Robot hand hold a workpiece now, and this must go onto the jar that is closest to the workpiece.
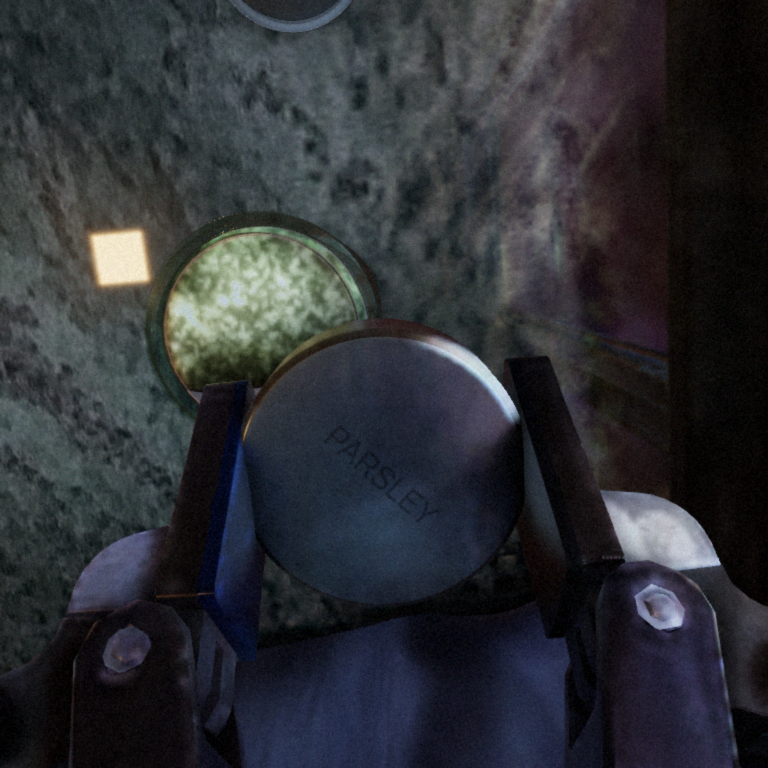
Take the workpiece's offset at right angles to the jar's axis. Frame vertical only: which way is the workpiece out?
Toward the bottom
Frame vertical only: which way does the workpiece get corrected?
Toward the top
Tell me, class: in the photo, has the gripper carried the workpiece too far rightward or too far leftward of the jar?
It has carried it too far rightward.
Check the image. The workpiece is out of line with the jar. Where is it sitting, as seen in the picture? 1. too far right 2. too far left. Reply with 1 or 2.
1
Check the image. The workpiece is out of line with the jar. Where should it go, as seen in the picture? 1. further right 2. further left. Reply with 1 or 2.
2
